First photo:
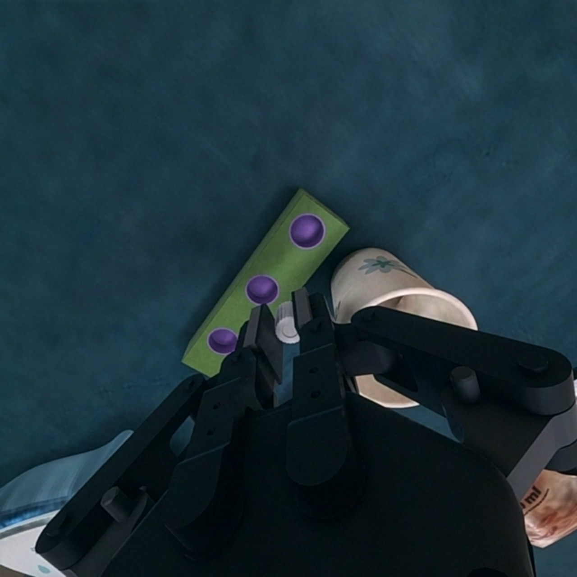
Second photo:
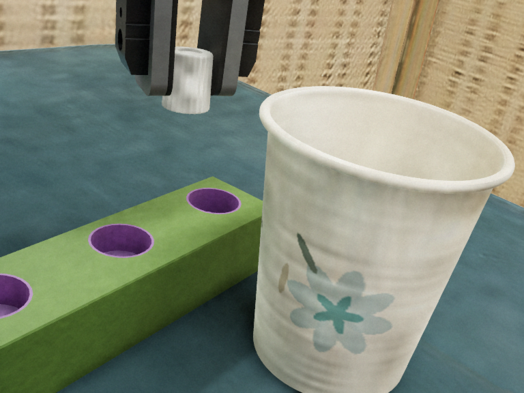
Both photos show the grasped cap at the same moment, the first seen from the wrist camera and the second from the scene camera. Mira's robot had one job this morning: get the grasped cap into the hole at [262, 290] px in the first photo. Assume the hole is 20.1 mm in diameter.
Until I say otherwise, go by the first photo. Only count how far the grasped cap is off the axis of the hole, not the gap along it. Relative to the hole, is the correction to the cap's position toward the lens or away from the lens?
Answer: Away from the lens
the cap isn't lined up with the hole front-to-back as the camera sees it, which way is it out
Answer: forward, toward the camera
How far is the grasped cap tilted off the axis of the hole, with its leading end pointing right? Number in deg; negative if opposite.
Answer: 2
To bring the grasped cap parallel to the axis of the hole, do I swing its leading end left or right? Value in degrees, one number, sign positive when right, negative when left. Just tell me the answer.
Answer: -2
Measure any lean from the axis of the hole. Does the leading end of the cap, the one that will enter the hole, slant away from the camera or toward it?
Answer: away
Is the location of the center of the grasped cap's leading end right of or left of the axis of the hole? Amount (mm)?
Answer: Right, 15.8 mm
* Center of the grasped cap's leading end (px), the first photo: (289,314)
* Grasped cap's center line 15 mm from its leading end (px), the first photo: (290,327)
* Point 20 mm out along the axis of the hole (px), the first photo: (261,304)
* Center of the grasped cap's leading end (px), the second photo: (185,107)
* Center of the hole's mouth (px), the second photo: (121,240)
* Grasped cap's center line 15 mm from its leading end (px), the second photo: (189,60)
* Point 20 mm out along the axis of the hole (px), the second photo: (125,187)
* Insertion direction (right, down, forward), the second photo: [-0.16, 0.88, 0.45]
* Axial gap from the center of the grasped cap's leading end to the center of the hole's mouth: 47.4 mm
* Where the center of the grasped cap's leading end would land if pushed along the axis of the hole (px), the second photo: (171,234)
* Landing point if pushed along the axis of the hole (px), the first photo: (286,278)
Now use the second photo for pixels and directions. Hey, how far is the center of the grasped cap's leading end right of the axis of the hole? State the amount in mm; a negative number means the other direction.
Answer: 16.9
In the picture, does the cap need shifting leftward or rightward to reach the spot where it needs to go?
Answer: It needs shifting leftward.
